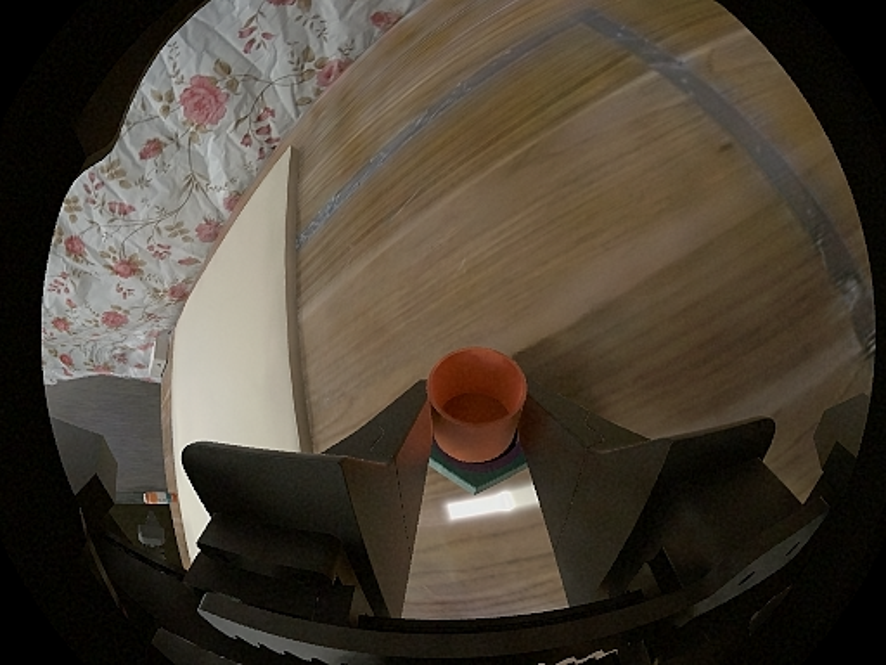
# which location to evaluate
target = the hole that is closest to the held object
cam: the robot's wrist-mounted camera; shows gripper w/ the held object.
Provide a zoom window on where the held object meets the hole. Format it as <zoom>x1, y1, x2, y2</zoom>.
<zoom>380, 340, 560, 520</zoom>
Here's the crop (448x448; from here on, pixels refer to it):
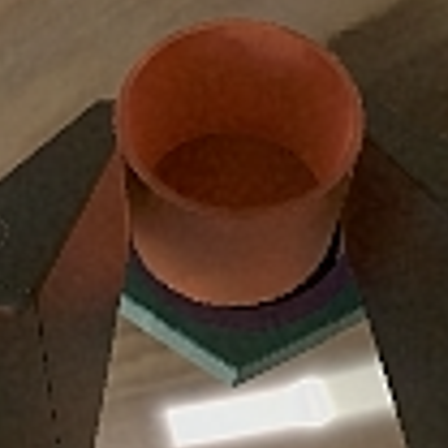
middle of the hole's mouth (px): (247, 203)
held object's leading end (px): (231, 215)
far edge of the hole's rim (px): (254, 106)
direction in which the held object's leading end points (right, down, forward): [0.03, 0.70, 0.71]
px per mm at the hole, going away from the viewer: 6.4
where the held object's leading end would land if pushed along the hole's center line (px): (230, 230)
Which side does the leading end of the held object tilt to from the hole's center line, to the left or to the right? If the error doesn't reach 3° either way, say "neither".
neither
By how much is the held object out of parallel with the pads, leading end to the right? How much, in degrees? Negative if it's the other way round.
0.5
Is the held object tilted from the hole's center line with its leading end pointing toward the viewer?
yes
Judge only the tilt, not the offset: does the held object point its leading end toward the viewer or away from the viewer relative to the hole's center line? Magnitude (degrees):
toward, 11.4°
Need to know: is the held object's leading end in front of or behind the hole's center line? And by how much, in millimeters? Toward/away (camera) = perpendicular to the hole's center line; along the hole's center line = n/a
in front, 4.3 mm
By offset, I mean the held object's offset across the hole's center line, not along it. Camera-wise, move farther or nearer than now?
Farther
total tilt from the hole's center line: 11.4°
